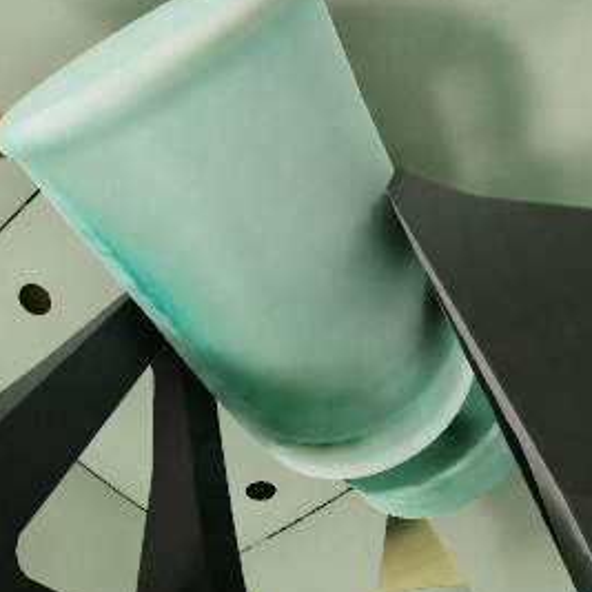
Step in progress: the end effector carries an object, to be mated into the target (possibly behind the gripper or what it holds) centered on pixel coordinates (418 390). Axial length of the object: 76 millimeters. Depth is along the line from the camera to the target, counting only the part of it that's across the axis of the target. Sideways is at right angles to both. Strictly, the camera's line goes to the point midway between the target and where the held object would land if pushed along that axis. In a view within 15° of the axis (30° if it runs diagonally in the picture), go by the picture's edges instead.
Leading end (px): x=360, y=375
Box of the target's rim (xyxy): [331, 306, 518, 487]
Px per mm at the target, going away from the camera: 2.8
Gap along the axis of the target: 15.5 mm
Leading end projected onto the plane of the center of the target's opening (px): x=403, y=415
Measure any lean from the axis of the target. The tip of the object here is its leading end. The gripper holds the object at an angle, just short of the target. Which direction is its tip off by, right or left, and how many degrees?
Left, 9 degrees
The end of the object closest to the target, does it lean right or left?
It leans left.
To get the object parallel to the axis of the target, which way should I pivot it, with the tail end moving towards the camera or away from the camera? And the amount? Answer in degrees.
Away, 14°
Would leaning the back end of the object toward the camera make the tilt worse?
Yes
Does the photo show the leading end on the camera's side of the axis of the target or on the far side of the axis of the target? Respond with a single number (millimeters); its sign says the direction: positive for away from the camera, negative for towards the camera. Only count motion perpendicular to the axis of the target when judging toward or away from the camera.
-2.4
